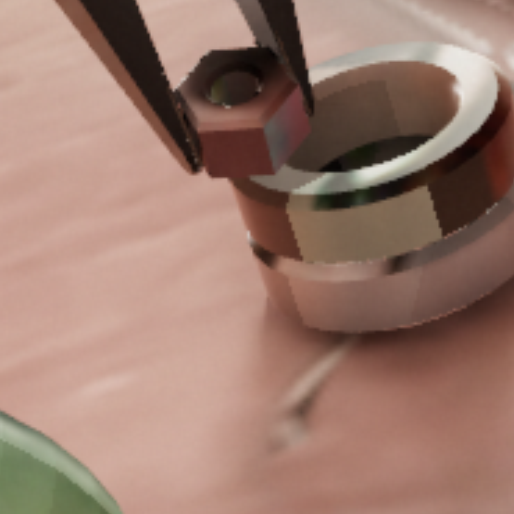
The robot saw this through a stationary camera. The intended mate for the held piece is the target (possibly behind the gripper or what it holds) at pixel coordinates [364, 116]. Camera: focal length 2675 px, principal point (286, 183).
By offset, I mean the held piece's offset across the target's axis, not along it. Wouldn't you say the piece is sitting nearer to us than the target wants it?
Yes

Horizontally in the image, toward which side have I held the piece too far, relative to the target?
The left.

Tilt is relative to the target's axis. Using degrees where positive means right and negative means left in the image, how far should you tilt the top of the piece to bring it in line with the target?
-3°

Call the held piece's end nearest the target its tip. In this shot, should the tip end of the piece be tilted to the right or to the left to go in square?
It should be tilted to the right.

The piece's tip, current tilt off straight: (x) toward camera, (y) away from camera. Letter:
y

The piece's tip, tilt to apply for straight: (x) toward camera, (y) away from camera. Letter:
x

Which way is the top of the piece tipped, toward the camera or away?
toward
